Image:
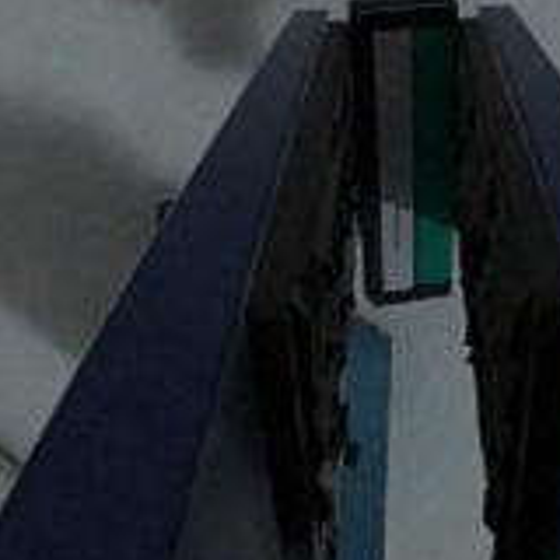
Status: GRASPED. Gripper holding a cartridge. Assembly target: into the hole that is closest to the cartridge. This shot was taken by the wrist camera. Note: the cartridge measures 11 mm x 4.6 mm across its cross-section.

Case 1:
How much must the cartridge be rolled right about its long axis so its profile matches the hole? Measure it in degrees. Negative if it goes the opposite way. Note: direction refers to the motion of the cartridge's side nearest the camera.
-14

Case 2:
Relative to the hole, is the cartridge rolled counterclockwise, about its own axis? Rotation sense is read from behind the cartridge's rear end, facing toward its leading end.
Yes

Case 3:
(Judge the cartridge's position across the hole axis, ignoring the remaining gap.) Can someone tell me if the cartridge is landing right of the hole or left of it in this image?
It's landing right of it.

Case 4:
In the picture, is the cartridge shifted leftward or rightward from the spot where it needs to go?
It's shifted rightward.

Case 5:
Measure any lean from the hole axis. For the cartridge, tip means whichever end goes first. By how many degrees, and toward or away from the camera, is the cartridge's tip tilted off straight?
17 degrees, away from the camera.

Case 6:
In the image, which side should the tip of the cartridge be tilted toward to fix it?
Left

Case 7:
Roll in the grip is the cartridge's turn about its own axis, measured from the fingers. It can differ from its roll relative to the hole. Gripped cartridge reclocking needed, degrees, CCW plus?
-12°

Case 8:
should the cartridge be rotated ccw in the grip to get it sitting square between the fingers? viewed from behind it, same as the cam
no

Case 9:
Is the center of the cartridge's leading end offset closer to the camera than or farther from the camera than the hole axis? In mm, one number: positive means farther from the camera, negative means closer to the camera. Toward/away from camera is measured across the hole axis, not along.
2.7
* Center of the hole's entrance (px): [315, 447]
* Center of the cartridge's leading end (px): [408, 292]
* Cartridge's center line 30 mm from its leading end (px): [404, 73]
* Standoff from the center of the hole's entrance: 24.4 mm
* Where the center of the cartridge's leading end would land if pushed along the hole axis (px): [372, 448]
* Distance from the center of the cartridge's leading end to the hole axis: 8.0 mm
